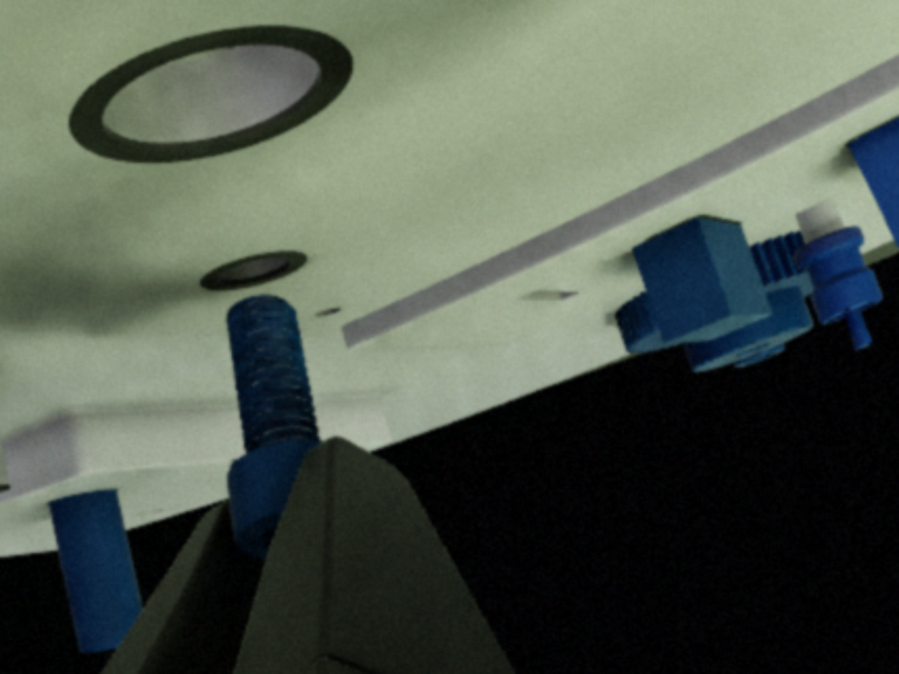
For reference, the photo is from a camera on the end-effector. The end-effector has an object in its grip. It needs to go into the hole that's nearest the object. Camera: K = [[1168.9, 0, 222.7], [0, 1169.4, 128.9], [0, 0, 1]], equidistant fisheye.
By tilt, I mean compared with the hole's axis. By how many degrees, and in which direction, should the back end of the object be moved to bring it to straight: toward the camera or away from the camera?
22.5°, away from the camera

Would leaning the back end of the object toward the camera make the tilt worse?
Yes

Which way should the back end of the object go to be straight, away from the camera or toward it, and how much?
Away from the camera, 22.5 degrees.

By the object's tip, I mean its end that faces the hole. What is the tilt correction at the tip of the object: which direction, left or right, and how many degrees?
Left, 3.7°

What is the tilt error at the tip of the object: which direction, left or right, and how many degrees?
Right, 3.7°

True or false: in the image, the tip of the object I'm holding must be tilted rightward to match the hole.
False
